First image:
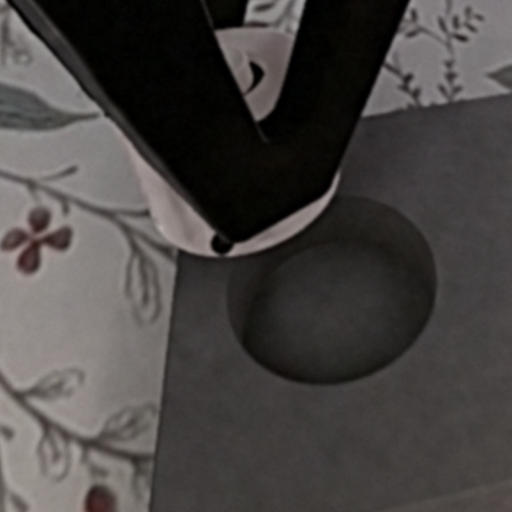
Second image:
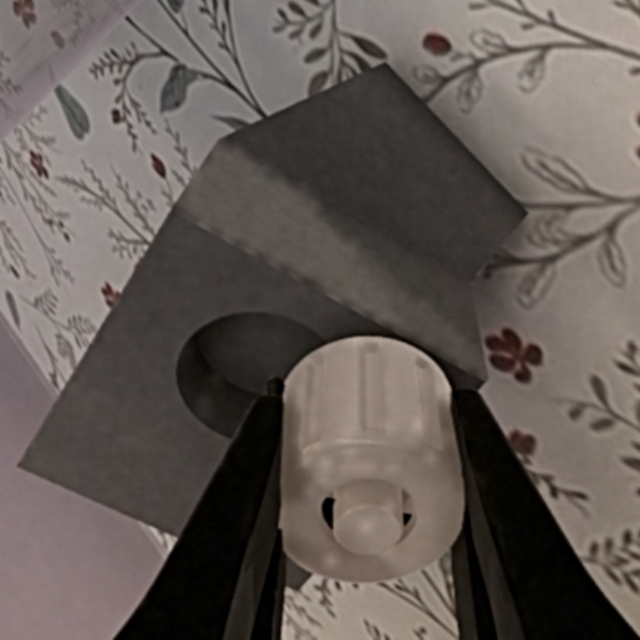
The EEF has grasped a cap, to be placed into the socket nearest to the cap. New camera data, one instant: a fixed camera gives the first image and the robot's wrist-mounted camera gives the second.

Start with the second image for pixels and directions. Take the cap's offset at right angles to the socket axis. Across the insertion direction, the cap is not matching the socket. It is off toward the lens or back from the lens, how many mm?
Toward the lens, 3 mm.
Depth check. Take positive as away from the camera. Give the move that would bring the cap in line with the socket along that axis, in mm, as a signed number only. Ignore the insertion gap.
+3
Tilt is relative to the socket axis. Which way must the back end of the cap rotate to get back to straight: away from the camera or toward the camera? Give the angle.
Away from the camera, 2°
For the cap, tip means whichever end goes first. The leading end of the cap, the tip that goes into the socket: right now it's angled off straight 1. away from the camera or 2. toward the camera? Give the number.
1
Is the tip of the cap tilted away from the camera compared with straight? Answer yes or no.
yes
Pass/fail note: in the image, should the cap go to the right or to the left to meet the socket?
To the left
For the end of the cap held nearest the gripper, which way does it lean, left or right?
right
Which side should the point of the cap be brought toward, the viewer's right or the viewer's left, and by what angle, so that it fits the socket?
The viewer's right, 3°
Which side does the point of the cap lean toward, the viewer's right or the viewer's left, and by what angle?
The viewer's left, 3°
